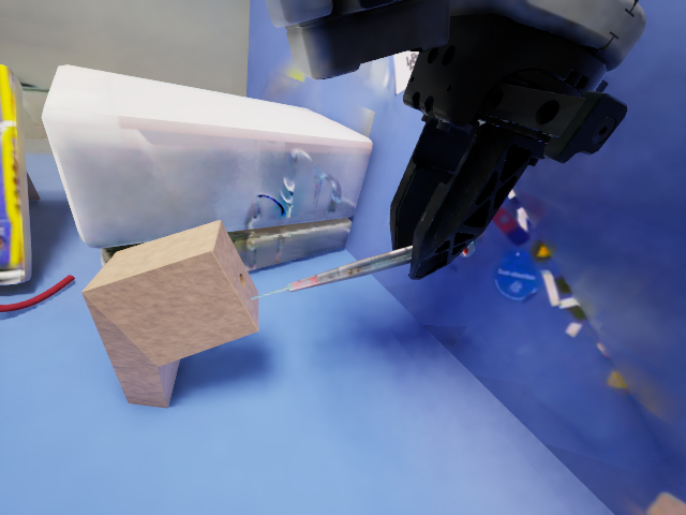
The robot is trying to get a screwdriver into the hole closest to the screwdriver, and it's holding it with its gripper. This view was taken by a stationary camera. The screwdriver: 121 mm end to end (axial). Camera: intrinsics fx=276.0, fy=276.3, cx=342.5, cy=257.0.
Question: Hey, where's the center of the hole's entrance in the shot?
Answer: x=242, y=280

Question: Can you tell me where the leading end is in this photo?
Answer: x=250, y=298

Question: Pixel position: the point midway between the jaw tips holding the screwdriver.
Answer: x=404, y=266

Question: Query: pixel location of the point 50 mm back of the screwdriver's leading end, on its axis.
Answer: x=346, y=272

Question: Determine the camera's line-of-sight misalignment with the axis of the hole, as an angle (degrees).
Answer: 75°

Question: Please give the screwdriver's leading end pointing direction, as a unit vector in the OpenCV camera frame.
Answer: [-0.95, 0.26, -0.17]

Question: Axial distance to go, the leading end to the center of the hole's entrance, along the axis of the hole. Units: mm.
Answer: 0.8 mm

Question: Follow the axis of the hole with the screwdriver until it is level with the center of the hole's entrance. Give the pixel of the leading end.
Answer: x=249, y=299

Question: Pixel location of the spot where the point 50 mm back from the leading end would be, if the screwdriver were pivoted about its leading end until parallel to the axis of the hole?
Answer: x=345, y=266

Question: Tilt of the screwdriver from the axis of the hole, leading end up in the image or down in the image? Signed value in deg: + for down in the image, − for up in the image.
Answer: -3

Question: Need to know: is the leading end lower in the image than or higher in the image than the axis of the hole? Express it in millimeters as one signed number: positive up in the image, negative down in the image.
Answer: -10.1

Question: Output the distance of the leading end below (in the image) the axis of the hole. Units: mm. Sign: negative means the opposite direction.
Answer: 10.1

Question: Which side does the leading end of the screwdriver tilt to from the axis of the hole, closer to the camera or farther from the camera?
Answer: closer

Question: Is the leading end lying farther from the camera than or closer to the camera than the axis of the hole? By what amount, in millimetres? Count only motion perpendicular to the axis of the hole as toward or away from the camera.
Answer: farther, 0.9 mm

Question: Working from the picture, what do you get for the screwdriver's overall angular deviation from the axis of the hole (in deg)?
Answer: 5°
